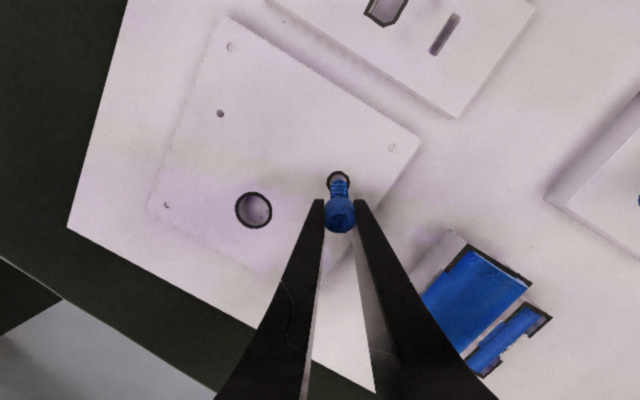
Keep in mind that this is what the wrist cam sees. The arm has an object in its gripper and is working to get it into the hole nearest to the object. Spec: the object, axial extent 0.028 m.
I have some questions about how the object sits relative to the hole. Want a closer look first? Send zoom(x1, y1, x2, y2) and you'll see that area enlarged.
zoom(290, 150, 390, 250)
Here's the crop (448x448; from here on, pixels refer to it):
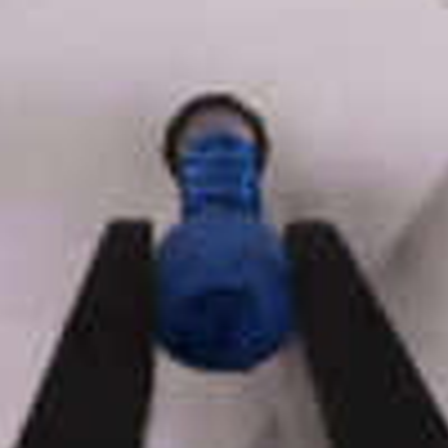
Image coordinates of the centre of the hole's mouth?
(215,148)
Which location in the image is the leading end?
(219,162)
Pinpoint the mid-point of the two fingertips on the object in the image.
(204,245)
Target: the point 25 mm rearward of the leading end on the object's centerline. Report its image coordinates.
(221,298)
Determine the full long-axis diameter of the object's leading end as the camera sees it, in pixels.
76 px
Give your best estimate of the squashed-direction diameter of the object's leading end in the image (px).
66 px
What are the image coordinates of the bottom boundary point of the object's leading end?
(218,195)
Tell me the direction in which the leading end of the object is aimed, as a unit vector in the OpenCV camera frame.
[0.06, -0.53, 0.85]
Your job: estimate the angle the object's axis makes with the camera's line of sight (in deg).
29°
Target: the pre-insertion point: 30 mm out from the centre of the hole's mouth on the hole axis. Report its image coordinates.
(214,212)
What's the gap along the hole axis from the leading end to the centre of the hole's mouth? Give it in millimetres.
Unclear from nearly end-on: probably 5 to 18 mm. A side view would help.
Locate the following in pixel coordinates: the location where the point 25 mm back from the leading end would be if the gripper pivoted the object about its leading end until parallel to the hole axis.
(219,221)
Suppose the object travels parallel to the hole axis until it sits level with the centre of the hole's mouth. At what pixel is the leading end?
(219,148)
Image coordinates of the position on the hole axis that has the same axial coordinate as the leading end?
(215,162)
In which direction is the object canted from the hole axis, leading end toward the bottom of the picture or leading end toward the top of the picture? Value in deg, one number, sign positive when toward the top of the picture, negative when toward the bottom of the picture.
17
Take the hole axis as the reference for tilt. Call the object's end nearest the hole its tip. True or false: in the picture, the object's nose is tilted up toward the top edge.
True
